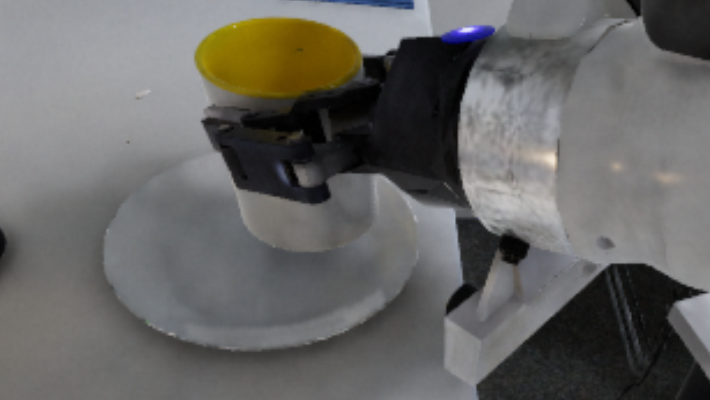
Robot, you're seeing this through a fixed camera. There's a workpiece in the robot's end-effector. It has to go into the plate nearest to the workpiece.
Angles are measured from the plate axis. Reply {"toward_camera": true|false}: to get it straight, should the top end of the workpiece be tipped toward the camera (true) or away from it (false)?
{"toward_camera": true}
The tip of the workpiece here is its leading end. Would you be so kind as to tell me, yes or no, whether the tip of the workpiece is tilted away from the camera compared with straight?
No
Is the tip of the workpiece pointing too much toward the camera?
Yes
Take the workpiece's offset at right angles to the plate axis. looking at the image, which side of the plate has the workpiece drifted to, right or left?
right
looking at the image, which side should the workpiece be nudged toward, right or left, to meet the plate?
left
